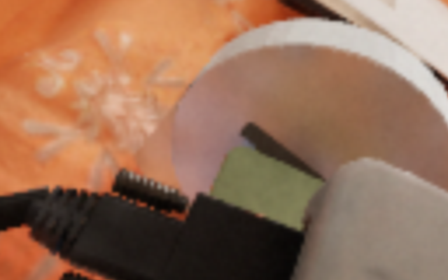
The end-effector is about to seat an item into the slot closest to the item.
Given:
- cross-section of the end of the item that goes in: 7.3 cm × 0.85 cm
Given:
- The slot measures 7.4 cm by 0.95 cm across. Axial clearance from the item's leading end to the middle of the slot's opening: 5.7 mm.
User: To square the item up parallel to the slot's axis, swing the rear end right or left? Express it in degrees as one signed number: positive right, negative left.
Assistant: 1

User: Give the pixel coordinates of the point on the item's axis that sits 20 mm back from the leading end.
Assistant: (298, 217)

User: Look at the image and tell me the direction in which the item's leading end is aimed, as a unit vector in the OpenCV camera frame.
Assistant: [0.24, -0.73, 0.65]

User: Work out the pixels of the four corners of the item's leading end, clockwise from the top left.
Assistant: (241, 141), (382, 207), (374, 216), (235, 152)

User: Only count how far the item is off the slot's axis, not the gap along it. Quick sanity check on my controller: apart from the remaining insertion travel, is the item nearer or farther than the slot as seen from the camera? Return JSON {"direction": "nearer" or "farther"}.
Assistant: {"direction": "nearer"}

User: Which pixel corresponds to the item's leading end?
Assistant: (309, 180)

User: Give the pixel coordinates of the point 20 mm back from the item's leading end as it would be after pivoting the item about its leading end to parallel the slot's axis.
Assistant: (300, 212)

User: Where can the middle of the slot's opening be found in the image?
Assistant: (310, 178)

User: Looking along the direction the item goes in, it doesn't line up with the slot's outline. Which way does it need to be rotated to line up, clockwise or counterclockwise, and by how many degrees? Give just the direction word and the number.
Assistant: clockwise 15

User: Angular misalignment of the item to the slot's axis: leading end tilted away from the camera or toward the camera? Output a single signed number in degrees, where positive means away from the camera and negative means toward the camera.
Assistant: -11

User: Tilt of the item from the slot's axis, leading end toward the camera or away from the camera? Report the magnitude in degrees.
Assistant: toward, 11°

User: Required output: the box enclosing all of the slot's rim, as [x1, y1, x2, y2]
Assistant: [237, 119, 379, 230]

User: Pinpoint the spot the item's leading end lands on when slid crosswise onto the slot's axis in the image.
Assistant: (308, 186)

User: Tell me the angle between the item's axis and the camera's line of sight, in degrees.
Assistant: 52°

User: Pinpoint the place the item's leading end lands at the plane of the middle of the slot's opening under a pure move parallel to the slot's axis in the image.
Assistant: (312, 171)
